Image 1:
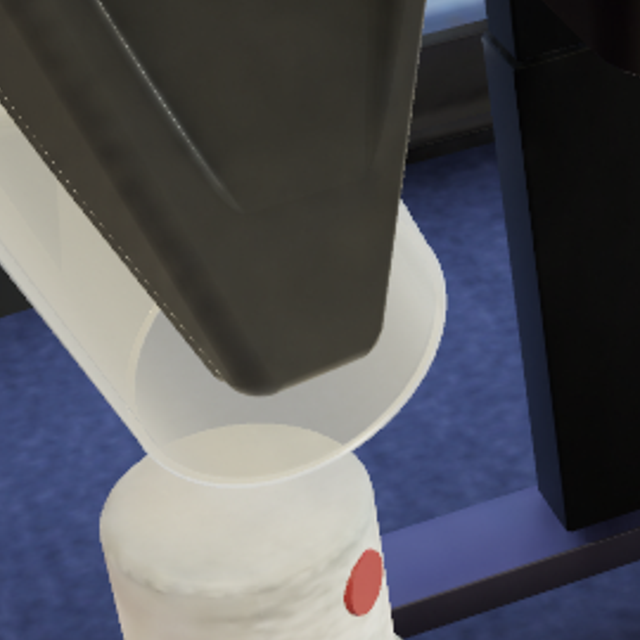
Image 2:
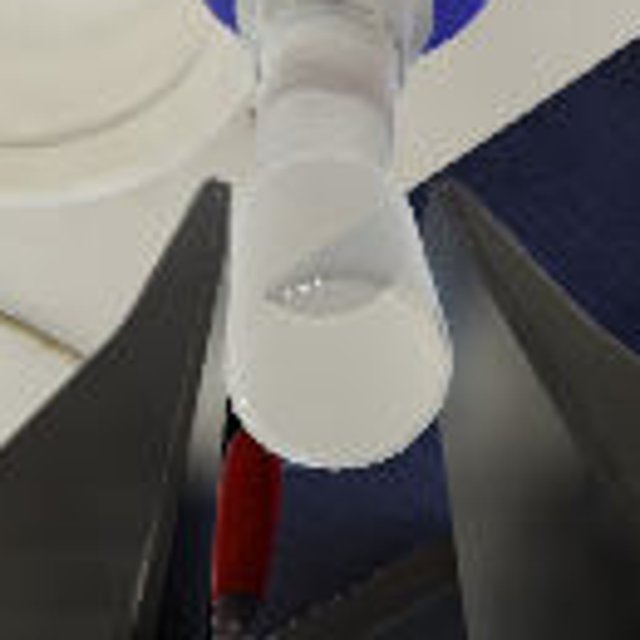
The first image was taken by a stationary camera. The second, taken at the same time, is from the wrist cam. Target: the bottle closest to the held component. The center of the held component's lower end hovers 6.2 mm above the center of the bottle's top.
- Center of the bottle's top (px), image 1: (234, 498)
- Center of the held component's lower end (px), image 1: (283, 342)
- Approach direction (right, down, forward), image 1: [0.11, 0.79, 0.61]
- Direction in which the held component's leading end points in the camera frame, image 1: [0.36, 0.54, 0.77]
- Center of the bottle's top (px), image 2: (322, 150)
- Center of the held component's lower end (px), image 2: (323, 238)
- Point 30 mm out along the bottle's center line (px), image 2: (306, 340)
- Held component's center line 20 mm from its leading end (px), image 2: (331, 310)
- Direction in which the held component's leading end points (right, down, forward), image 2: [-0.08, -0.32, 0.94]
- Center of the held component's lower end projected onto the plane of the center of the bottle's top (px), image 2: (325, 204)
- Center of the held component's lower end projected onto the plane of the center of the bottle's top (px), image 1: (297, 421)

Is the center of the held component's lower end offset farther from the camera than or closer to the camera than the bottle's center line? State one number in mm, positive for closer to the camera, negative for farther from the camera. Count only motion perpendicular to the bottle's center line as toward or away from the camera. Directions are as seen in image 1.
-7

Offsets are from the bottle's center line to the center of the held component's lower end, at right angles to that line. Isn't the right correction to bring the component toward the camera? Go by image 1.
Yes

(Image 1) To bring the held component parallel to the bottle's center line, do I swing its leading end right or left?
Left

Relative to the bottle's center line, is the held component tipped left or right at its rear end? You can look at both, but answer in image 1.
Left

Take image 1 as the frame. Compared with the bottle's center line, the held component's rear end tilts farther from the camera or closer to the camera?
Closer

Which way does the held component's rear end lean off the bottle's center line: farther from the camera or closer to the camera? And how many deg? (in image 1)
14.2 deg closer

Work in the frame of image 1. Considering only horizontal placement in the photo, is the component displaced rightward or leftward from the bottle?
It's displaced rightward.

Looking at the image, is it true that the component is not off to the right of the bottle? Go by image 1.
No

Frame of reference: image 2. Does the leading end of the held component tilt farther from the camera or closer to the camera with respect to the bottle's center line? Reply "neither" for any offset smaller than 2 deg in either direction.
Farther

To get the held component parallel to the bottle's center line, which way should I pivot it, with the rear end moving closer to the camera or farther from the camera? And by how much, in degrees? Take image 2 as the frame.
21.9 deg farther
